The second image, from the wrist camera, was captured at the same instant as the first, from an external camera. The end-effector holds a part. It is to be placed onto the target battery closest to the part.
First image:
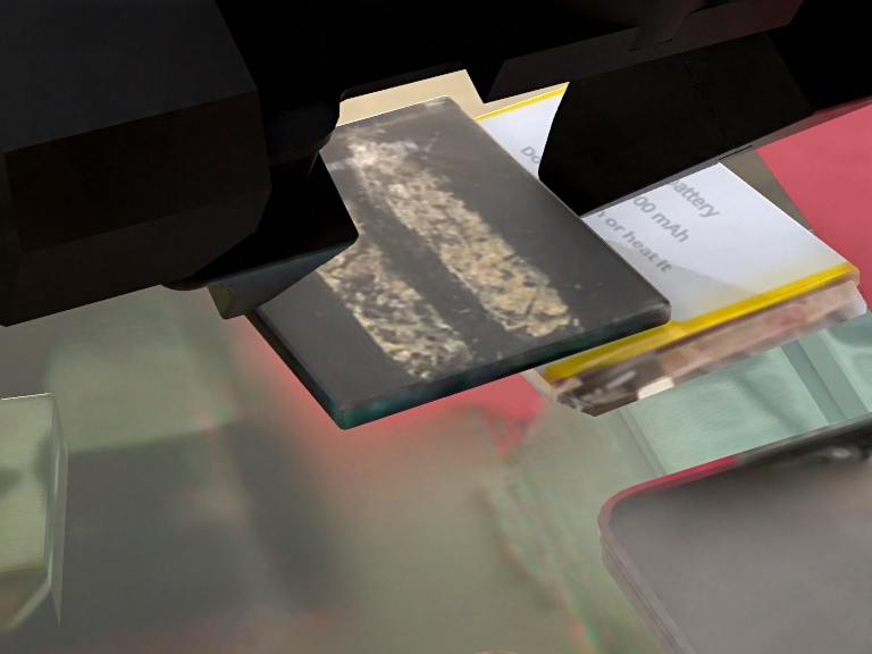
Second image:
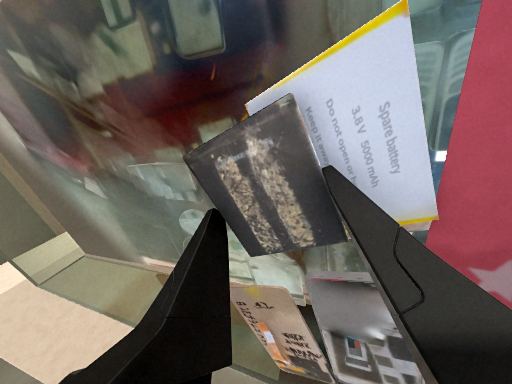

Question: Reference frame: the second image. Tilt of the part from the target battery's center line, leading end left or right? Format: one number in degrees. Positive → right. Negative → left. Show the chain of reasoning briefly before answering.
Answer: Leading end at [266, 195]
10 mm back along its center line: [262, 205]
If it were straight, that would be at [260, 205]
The difference has a component of 1.6 px right
At about 2.05 px/mm, that's 1.6 / 2.05 = 0.8 mm
Its tail end leans asin(0.8 / 10) = 5° that way, so its leading end points left
Final answer: -5
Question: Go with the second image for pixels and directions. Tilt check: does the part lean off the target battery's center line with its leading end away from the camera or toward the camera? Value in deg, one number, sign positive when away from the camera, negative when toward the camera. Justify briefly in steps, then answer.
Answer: If it were straight, the part would be seen about 33° from end-on
It's seen about 33° from end-on
Its tail end leans 33 - 33 = 0°
Final answer: 0
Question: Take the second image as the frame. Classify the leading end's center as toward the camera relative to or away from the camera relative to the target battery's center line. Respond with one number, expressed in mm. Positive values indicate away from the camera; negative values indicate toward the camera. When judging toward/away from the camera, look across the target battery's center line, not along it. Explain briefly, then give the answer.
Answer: The second image: leading end at [266, 195], target battery at [338, 160]
The first image: leading end at [399, 259], target battery at [580, 214]
Let g be the gap along the axis, d the offset away from the second image's camera, and s the offset to the right in the second image
s ≈ -28.6 mm
In the second image it looks 6.4 mm out along the axis: 0.31 g + 0.8 d + 0.52 s = 6.4
In the first image it looks -6.0 mm out along the axis: 0.84 g - 0.53 d - 0.05 s = -6.0
Solving: g = 6.4 mm, d = 24.1 mm
Final answer: +24.1
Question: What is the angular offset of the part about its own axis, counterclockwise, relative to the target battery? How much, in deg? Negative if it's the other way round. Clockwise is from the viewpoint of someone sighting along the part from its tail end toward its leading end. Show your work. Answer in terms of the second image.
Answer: Across its leading end, its midline runs from [229, 128] to [294, 246]
Matched to the target battery, that would run from [230, 127] to [293, 246]
So it's rolled about 0°
Final answer: 0
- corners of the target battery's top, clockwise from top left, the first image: [320, 166], [605, 69], [864, 266], [549, 388]
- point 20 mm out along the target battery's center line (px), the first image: [575, 115]
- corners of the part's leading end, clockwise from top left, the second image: [185, 154], [292, 90], [348, 236], [252, 253]
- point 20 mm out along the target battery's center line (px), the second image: [343, 176]
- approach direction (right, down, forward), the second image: [0.33, -0.45, 0.83]
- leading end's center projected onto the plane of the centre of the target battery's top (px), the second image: [269, 190]
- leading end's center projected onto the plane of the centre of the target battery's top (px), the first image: [402, 291]
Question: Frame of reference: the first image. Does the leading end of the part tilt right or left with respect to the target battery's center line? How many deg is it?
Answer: left, 4 deg
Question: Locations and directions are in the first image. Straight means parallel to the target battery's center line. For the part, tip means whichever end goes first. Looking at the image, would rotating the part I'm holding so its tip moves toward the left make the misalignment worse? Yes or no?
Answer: Yes
